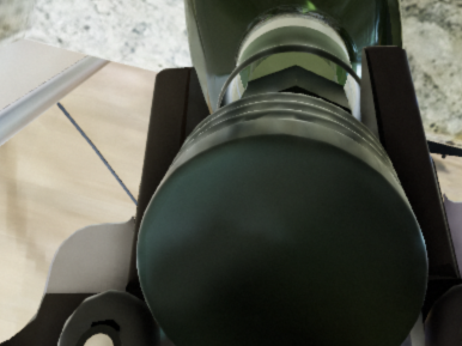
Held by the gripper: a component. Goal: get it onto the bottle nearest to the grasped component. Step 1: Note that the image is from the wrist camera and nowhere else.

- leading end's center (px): [281, 199]
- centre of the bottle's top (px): [292, 156]
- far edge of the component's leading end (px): [279, 297]
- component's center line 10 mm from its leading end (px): [279, 239]
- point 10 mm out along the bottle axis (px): [292, 183]
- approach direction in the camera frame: [0.12, -0.27, 0.96]
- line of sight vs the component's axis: 27°
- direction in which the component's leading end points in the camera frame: [0.12, -0.23, 0.97]
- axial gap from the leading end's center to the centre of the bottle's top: 20 mm
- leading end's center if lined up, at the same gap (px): [292, 217]
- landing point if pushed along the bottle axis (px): [284, 141]

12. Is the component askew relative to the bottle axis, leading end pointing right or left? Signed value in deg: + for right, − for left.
0

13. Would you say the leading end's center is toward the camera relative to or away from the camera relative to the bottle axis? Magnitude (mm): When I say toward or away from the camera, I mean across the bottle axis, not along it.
3 mm toward

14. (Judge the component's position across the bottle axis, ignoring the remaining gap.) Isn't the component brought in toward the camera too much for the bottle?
Yes

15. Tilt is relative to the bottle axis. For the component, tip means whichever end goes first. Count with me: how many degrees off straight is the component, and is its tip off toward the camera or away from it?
3 degrees, away from the camera.
